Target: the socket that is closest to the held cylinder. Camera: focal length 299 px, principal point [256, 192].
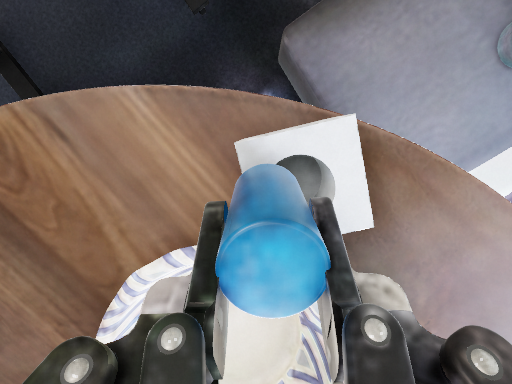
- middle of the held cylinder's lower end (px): [266, 195]
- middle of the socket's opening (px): [299, 189]
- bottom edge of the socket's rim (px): [298, 224]
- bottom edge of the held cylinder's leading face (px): [266, 225]
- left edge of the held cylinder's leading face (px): [233, 195]
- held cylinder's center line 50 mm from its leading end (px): [271, 252]
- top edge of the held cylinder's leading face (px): [267, 162]
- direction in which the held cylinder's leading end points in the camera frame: [0.01, -0.31, 0.95]

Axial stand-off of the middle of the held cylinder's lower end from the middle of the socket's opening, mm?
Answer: Unclear from nearly end-on: roughly 0 to 8 mm. A side view would help.
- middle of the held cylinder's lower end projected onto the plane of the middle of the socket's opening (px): [266, 192]

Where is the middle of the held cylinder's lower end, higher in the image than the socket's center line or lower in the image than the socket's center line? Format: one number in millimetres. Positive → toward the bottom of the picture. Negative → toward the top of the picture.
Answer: 1

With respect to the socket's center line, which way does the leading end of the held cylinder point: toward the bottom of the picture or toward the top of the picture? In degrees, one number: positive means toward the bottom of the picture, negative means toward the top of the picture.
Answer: -7

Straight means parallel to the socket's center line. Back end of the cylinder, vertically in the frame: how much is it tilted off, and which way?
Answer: 7°, down
